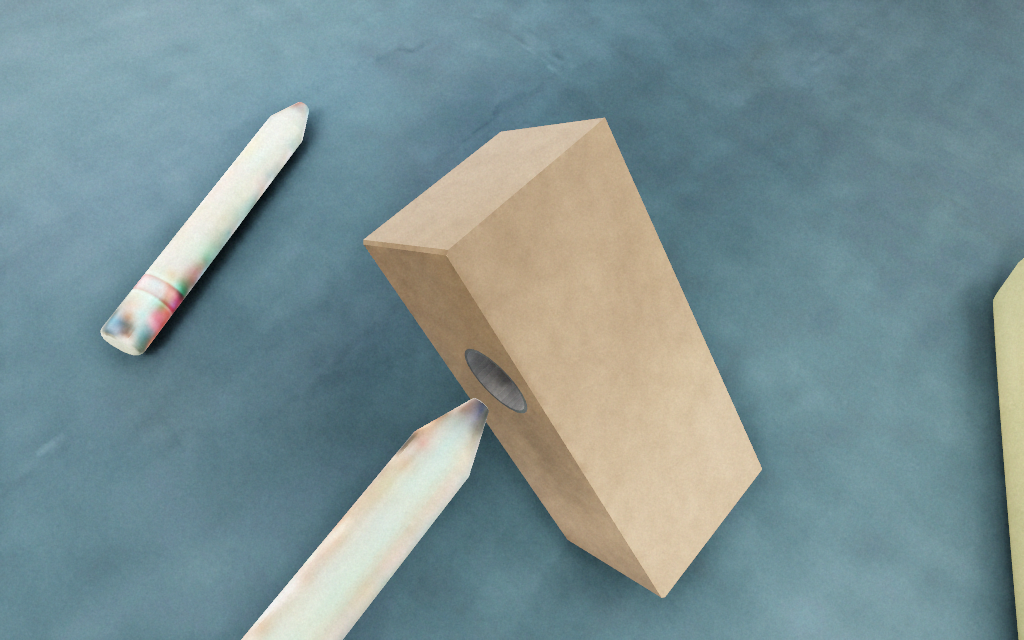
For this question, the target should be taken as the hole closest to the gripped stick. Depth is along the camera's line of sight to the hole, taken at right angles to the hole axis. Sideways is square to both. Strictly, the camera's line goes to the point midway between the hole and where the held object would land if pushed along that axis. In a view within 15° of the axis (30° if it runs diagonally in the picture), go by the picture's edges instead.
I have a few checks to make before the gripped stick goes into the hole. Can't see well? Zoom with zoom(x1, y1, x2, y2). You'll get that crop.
zoom(270, 330, 580, 640)
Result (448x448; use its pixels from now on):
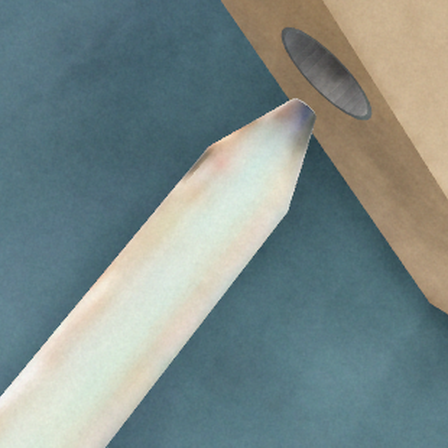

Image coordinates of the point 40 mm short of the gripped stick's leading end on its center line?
[77, 391]

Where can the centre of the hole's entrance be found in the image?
[325, 74]

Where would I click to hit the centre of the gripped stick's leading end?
[305, 107]

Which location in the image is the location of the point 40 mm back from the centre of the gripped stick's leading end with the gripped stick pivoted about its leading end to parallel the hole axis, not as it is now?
[46, 362]

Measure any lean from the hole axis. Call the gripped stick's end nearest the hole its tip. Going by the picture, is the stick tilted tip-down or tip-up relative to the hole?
tip-up

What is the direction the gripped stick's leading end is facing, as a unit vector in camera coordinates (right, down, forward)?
[0.60, -0.72, 0.35]

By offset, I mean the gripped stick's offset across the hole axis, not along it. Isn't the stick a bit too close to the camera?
No

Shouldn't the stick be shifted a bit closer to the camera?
Yes

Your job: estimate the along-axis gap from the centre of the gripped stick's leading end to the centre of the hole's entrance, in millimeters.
3.9 mm

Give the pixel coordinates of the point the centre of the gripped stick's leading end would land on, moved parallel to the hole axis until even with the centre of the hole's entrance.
[327, 85]
